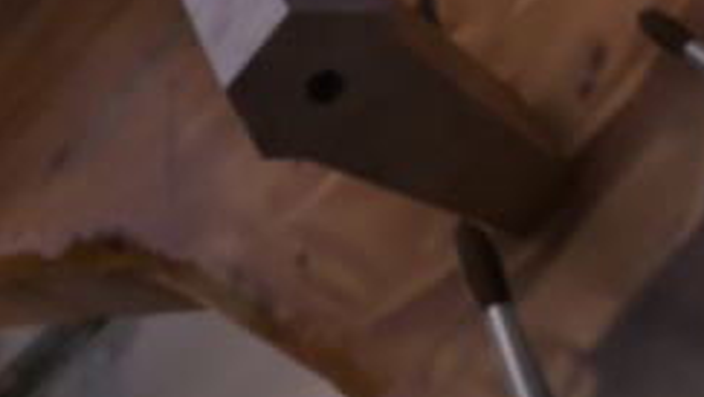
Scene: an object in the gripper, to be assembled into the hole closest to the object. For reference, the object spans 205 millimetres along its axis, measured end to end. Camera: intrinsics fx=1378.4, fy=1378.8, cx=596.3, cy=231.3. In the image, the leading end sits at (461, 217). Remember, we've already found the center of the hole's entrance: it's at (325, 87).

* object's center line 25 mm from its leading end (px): (513, 350)
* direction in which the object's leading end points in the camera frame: [-0.35, -0.76, 0.55]
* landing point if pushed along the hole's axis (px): (385, 90)
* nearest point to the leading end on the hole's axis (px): (396, 217)

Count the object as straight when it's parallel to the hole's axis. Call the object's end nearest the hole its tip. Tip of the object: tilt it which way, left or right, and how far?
7° to the left

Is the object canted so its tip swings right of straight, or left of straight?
Right

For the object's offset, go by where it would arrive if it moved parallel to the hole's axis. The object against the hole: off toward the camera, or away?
away

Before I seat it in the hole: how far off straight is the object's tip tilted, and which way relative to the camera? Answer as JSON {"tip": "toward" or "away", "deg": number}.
{"tip": "toward", "deg": 8}

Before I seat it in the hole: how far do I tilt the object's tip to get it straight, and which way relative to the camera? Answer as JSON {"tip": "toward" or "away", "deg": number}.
{"tip": "away", "deg": 8}
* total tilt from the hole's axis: 11°
